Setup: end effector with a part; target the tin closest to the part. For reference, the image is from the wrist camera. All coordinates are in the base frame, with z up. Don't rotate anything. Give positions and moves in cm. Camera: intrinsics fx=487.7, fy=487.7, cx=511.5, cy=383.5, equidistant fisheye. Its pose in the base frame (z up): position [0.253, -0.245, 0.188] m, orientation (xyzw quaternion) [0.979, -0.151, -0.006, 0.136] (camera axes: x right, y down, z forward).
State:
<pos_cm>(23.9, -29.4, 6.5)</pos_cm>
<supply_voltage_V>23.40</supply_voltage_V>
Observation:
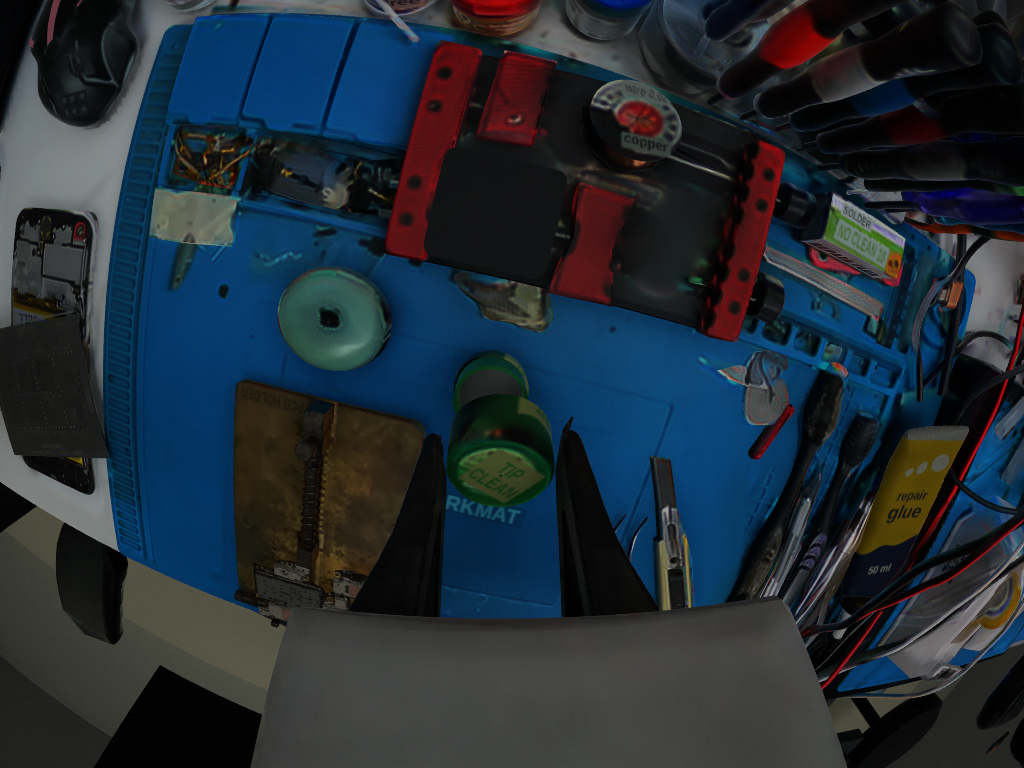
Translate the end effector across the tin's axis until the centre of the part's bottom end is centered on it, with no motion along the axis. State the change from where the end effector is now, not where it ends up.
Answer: (-0.3, 0.2, 0.0)
